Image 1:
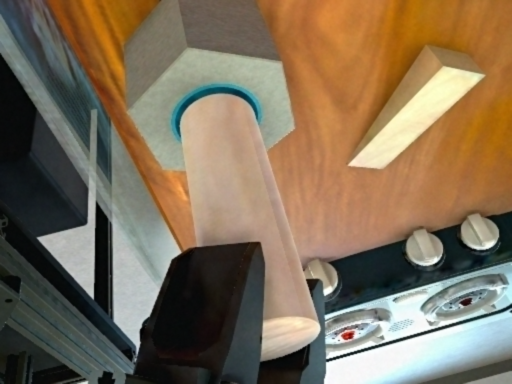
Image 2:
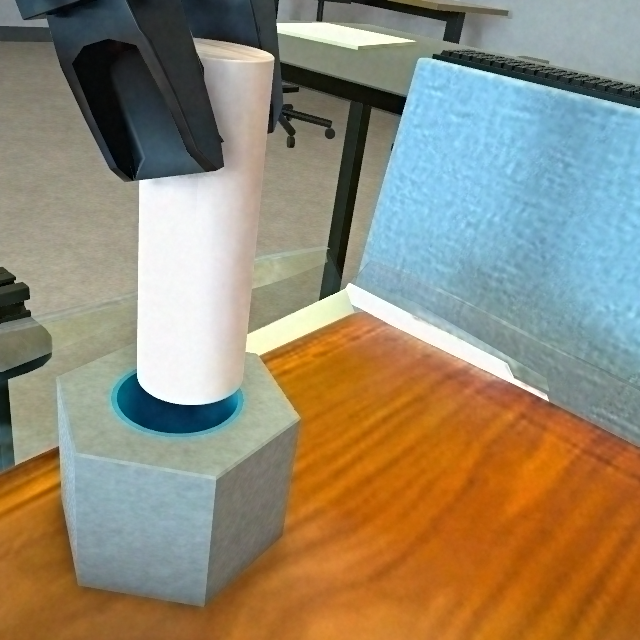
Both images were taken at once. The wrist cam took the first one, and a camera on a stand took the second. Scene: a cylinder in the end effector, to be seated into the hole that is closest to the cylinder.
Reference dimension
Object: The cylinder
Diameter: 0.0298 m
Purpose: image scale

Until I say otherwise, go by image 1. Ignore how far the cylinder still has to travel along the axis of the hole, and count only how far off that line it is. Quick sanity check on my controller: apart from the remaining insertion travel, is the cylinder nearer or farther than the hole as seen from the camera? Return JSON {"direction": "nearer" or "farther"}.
{"direction": "nearer"}
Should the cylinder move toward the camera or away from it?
away
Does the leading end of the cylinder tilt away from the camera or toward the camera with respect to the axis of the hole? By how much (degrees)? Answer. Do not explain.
0°
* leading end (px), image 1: (217, 123)
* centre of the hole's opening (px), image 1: (217, 121)
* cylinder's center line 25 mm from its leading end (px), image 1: (228, 170)
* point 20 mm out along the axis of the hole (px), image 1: (225, 156)
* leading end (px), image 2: (190, 375)
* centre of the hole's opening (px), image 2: (178, 396)
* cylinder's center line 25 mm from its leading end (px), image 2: (195, 297)
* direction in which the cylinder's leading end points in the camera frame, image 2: [-0.13, 0.87, 0.47]
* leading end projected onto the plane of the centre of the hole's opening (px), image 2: (189, 391)
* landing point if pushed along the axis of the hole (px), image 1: (215, 114)
